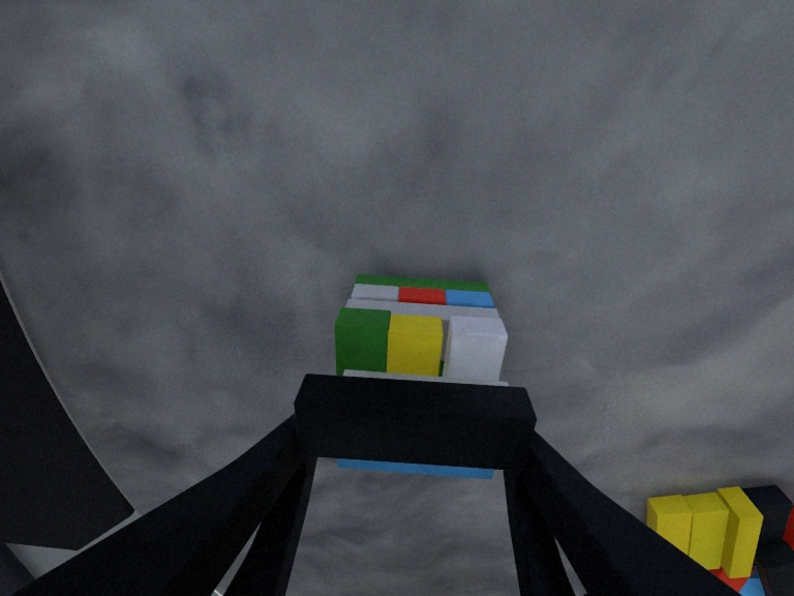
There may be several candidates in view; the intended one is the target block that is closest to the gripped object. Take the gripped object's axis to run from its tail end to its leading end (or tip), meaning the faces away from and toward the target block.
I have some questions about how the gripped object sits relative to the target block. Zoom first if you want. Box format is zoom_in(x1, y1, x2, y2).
zoom_in(210, 230, 540, 560)
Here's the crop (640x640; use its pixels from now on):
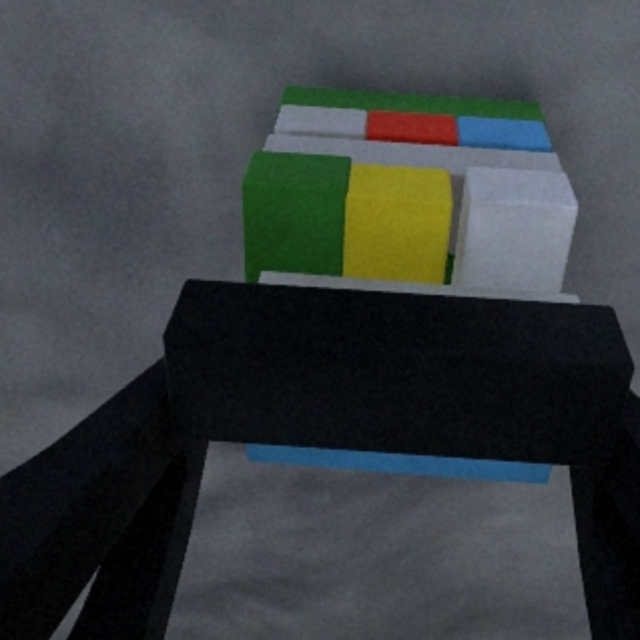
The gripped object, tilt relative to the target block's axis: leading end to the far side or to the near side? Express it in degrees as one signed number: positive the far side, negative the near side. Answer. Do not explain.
0
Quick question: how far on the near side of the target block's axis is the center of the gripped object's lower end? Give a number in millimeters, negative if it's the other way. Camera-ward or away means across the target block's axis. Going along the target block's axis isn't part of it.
3
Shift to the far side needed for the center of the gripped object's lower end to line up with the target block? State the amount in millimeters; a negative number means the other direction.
3
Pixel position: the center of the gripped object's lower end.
(394, 341)
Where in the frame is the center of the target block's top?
(396, 240)
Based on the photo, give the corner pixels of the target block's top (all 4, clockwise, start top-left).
(344, 193), (456, 201), (445, 285), (340, 277)
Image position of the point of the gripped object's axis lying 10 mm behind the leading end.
(392, 404)
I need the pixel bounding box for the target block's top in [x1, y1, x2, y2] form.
[340, 193, 456, 285]
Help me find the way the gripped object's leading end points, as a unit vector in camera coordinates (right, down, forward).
[0.05, -0.46, 0.89]
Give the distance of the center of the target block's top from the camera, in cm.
11.9 cm
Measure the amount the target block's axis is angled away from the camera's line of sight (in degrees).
36°
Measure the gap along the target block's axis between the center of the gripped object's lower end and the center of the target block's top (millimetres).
25 mm
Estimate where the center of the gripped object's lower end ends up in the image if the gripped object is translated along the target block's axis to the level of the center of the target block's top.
(396, 224)
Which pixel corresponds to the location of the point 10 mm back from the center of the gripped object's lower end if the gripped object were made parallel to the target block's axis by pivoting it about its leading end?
(392, 404)
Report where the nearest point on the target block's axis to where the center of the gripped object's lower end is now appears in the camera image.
(394, 359)
